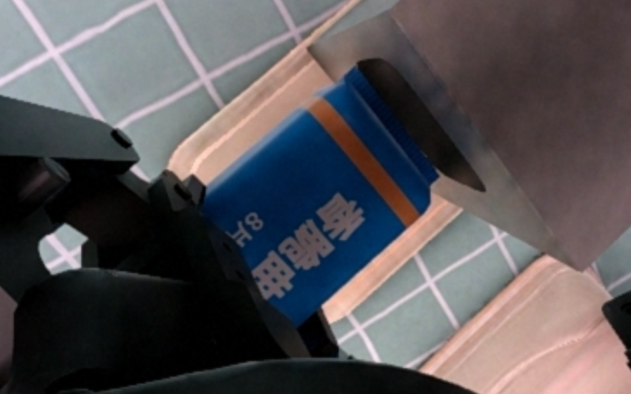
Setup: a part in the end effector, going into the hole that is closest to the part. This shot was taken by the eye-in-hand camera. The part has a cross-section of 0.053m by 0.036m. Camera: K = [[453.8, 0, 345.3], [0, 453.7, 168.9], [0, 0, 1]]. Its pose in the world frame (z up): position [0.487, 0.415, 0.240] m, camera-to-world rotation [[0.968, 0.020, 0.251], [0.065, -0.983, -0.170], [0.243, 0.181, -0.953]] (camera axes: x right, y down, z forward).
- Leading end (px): (399,123)
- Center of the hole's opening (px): (418,125)
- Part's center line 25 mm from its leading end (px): (346,170)
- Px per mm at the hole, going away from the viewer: 0.7
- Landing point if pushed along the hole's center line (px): (406,117)
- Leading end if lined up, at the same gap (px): (411,131)
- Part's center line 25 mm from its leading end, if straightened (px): (347,171)
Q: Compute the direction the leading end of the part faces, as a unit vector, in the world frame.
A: [0.73, 0.68, 0.00]
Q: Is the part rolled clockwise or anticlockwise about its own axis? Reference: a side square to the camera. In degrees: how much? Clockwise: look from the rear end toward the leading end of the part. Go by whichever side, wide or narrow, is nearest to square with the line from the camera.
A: Clockwise, 16.4°
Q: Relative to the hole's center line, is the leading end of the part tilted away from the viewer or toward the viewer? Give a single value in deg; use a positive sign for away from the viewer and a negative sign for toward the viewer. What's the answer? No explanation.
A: 0.4
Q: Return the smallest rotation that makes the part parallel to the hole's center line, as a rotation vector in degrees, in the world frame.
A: [0, 0, 1]
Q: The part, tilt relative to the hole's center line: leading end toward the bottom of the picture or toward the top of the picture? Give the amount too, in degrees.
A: Down, 0.9°
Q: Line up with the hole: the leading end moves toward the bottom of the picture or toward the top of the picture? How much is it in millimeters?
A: Down, 5 mm
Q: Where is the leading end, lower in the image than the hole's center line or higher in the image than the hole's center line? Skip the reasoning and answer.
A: Higher
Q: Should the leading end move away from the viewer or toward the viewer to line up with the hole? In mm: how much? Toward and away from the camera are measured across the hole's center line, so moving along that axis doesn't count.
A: Can't tell exactly from this view: somewhere between 13 mm toward and 2 mm toward. I'd look again from closer, or from another side.
